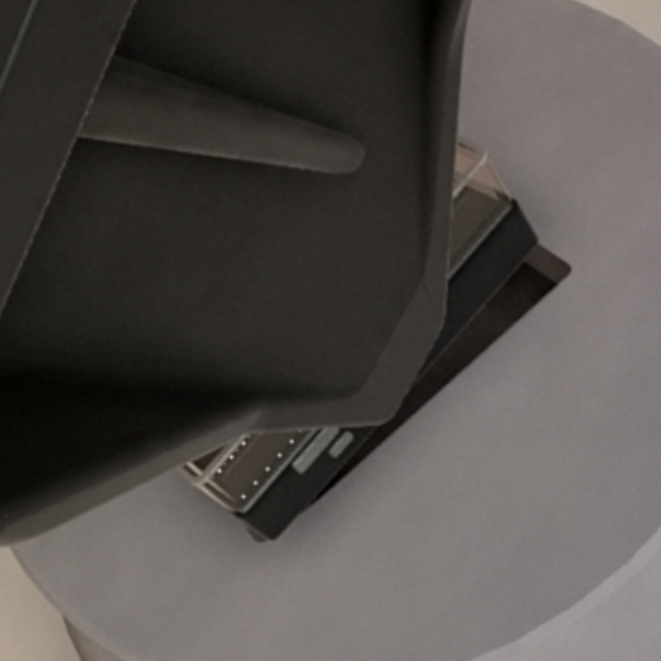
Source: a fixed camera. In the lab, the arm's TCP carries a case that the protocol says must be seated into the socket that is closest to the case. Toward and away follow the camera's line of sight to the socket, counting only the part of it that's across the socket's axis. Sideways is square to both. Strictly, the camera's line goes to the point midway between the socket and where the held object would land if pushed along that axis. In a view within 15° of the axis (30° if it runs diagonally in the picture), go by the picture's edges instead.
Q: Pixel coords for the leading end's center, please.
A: (267, 302)
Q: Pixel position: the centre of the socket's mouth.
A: (287, 298)
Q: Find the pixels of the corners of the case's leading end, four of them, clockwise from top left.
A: (260, 103), (545, 241), (275, 547), (53, 348)
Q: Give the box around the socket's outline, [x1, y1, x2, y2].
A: [70, 88, 579, 549]
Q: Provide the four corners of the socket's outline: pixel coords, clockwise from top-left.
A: (70, 318), (308, 88), (579, 270), (262, 549)
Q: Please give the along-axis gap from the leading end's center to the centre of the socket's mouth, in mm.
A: 3.3 mm
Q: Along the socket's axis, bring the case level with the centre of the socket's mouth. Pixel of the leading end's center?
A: (278, 314)
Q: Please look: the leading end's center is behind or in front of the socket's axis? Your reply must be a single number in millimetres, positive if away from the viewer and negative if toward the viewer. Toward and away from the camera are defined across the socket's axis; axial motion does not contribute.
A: -1.0
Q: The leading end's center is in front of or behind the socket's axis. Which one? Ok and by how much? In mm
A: in front, 1.0 mm
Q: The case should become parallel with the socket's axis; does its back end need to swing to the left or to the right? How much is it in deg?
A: 0°
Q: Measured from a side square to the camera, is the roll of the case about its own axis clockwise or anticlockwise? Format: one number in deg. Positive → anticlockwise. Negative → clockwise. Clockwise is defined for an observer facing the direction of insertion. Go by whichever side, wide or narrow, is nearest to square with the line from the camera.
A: 10
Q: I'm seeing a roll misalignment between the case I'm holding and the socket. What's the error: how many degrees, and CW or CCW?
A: 8° CCW
